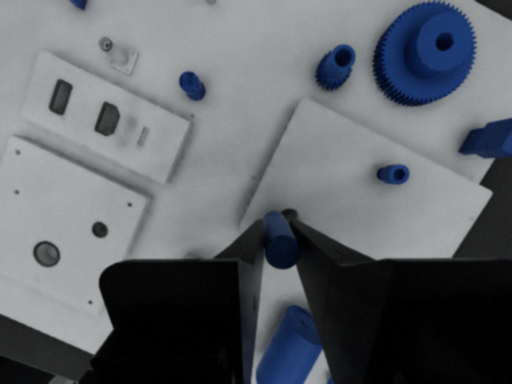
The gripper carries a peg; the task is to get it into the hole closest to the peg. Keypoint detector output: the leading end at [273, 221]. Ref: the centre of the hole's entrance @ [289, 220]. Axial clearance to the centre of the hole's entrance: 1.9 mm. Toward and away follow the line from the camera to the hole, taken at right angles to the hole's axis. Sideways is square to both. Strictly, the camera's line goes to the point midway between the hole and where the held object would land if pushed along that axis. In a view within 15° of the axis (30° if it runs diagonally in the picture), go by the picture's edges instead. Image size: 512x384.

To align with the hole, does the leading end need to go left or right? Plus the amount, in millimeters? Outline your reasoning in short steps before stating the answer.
Leading end at [273, 221], hole at [289, 220]
Gap along the axis ≈ 1.9 mm
Pushed straight in, it lands at [273, 220]
Its miss has a component of 14.6 px left
Scale that way ≈ 1.38 px/mm
Offset = 14.6 / 1.38 = 10.6 mm
So: 10.6 mm right

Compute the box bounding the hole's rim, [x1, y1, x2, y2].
[277, 208, 300, 231]

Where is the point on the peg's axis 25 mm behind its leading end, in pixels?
[277, 233]

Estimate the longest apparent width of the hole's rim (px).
23

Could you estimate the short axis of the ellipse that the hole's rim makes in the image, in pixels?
22

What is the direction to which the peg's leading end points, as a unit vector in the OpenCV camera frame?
[0.00, -0.12, 0.99]

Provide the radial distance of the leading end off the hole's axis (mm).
11.5
